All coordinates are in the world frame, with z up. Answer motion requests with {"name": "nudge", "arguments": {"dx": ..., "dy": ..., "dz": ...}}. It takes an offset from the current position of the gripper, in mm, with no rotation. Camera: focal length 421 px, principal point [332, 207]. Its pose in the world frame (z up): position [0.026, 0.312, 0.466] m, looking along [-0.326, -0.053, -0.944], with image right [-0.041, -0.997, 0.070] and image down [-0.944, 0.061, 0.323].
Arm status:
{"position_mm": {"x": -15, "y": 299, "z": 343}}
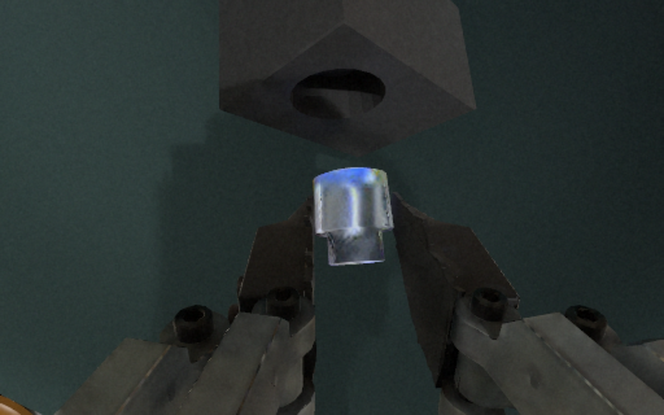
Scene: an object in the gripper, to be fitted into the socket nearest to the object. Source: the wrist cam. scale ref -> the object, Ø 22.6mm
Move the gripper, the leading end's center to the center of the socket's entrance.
{"name": "nudge", "arguments": {"dx": 23, "dy": 2, "dz": -4}}
